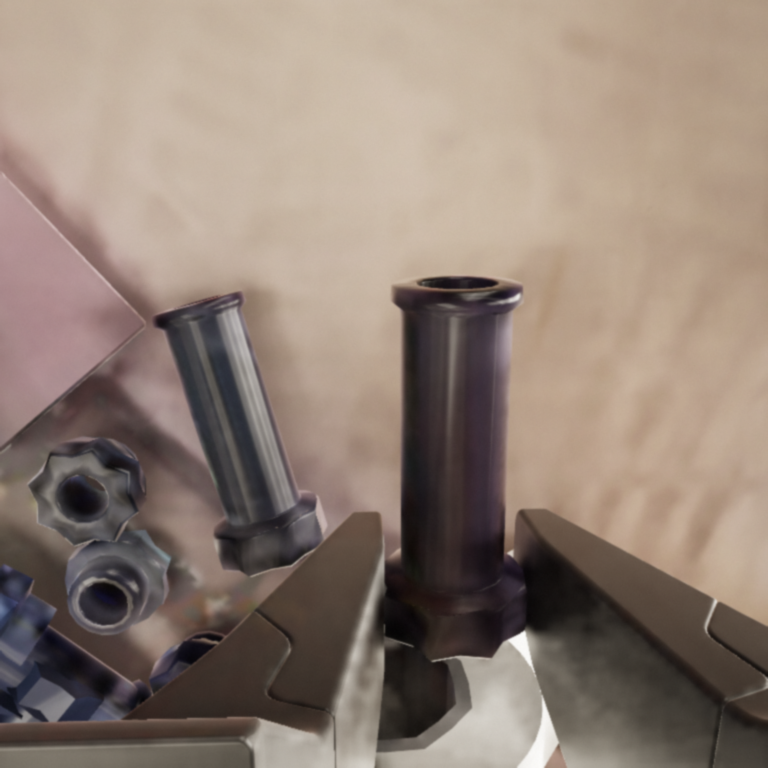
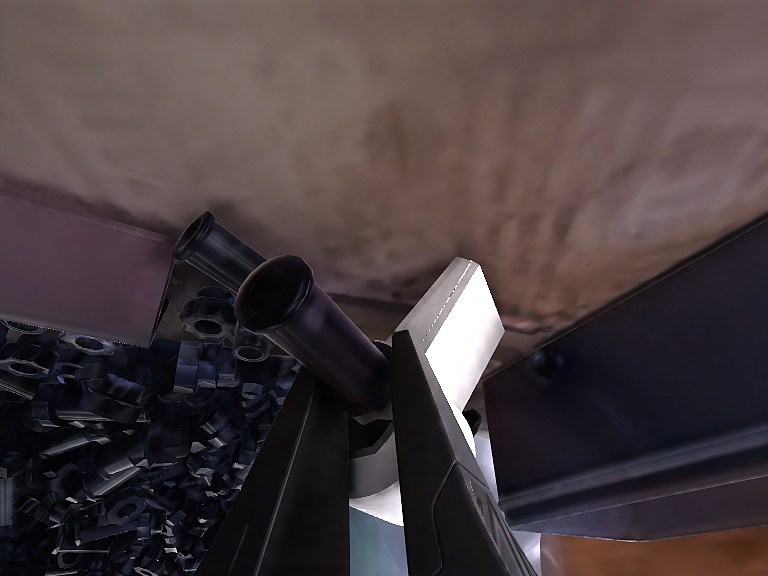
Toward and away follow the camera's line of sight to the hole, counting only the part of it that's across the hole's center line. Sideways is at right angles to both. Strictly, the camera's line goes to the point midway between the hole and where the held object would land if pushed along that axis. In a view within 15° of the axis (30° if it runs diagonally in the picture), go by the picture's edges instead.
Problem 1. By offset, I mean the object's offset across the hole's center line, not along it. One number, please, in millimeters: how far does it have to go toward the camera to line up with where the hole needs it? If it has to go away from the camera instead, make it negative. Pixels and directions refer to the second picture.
-5.8 mm

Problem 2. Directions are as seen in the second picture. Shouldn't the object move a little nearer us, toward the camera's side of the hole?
No

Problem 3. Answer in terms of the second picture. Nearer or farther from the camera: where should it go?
farther

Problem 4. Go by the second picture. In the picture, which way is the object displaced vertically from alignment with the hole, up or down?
Up

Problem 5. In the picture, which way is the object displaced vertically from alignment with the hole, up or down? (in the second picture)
Up

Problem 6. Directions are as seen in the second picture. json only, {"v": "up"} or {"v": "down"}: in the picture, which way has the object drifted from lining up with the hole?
{"v": "up"}
